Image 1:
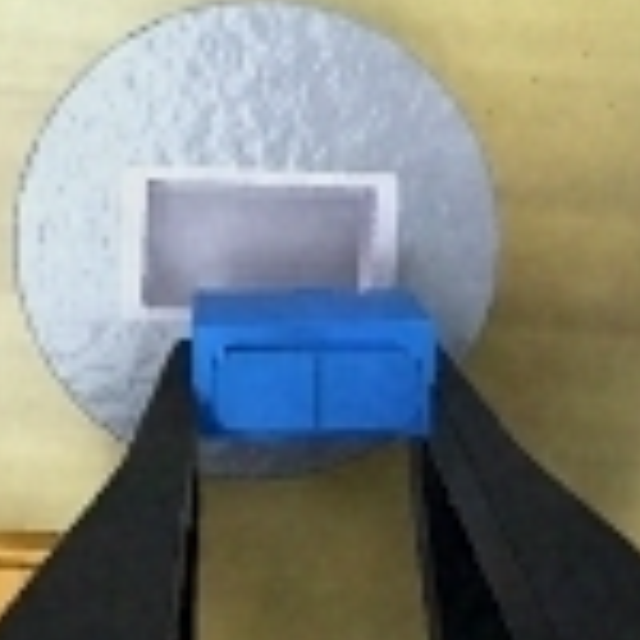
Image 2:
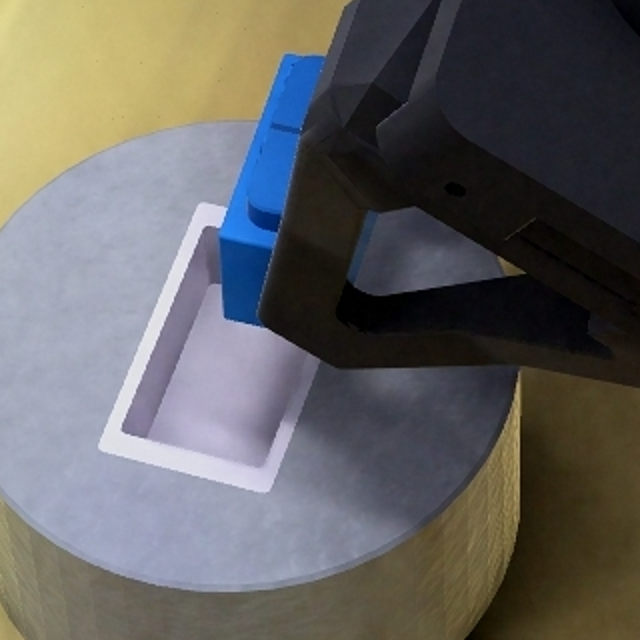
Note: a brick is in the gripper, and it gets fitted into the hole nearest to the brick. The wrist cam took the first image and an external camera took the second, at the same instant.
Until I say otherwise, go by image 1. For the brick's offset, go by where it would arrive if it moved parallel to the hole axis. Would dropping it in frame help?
No
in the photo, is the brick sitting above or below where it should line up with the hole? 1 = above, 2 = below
2
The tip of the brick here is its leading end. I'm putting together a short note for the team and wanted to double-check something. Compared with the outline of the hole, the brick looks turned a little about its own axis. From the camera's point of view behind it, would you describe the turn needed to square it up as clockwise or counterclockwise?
Clockwise
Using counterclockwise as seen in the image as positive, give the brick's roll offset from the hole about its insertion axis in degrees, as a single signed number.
2
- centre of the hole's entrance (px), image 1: (258, 248)
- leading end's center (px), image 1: (304, 343)
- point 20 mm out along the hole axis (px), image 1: (264, 270)
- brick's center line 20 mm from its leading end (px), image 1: (315, 383)
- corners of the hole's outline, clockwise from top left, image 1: (145, 179), (376, 187), (369, 314), (142, 308)
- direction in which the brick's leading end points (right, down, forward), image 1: [-0.12, -0.17, 0.98]
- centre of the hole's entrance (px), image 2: (233, 344)
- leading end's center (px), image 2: (310, 238)
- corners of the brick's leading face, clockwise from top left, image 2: (287, 135), (397, 159), (334, 344), (221, 318)
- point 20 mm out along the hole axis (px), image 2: (225, 261)
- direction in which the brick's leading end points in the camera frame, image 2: [0.07, 0.59, 0.80]
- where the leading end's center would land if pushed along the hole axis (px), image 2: (316, 327)
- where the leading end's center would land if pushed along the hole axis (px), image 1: (293, 311)
